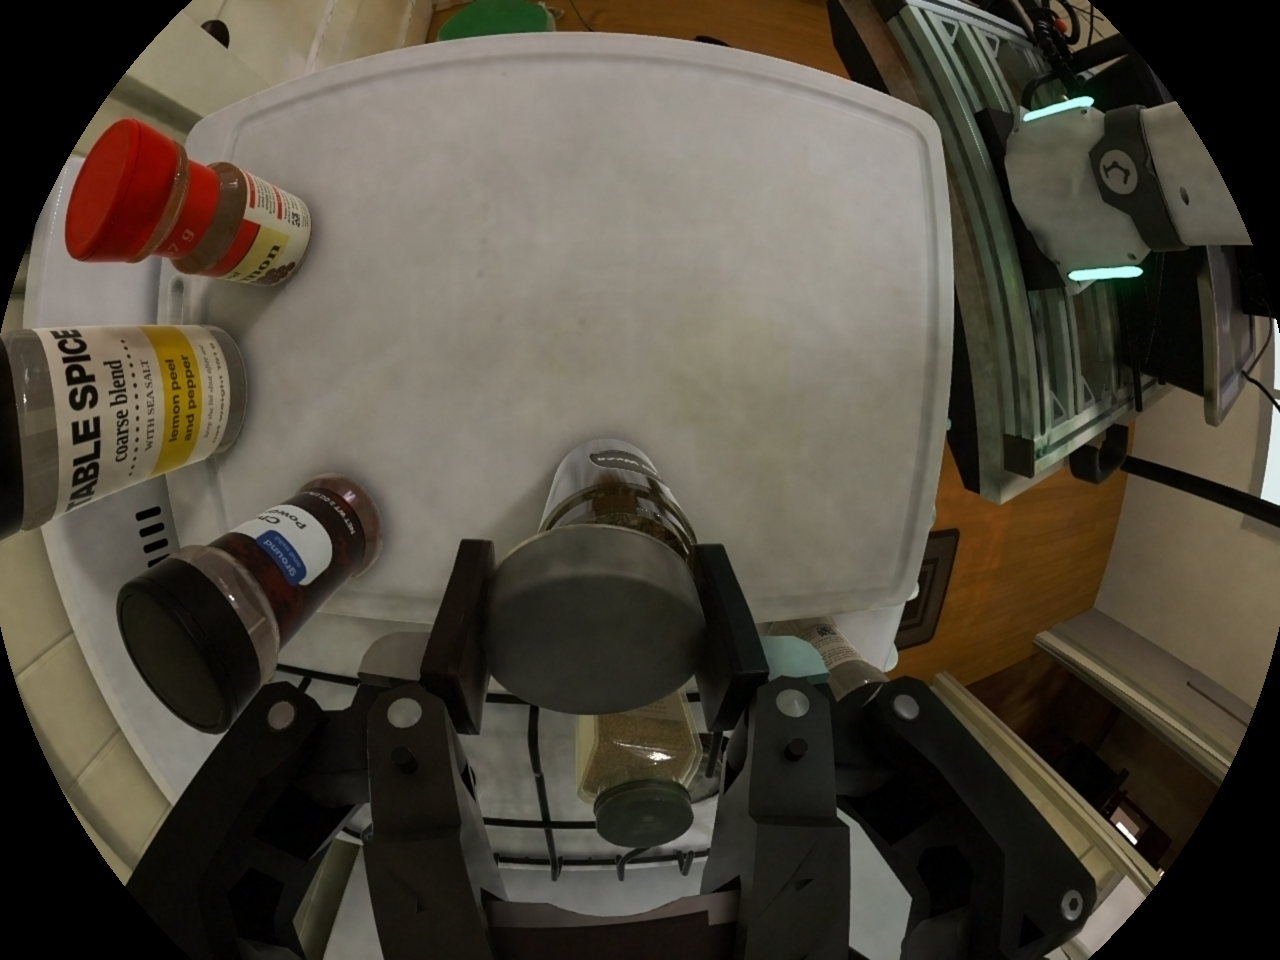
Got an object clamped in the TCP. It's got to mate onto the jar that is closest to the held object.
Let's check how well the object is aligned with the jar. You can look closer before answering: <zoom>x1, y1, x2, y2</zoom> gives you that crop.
<zoom>420, 350, 830, 760</zoom>
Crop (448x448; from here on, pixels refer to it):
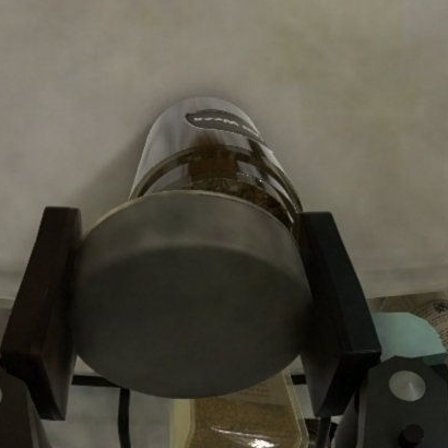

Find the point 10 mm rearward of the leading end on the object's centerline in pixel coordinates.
(189, 322)

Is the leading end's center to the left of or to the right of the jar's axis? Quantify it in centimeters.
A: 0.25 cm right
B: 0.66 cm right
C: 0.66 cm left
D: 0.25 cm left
C

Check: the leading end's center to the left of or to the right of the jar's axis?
left

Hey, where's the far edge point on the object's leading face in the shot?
(197, 351)

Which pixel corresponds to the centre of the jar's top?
(218, 258)

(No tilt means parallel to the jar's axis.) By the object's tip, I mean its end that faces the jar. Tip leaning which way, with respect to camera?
Toward the camera.

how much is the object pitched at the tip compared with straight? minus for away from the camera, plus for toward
+15.6°

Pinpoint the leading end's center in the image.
(188, 283)

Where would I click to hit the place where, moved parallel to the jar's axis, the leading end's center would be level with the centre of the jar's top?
(187, 259)

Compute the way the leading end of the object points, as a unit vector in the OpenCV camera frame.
[-0.10, -0.49, 0.86]

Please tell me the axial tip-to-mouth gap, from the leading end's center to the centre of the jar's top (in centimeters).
1.01 cm

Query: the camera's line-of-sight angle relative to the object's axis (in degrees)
45.8 deg

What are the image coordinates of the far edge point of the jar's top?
(224, 332)

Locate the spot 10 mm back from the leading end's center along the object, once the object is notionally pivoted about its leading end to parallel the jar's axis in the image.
(189, 311)
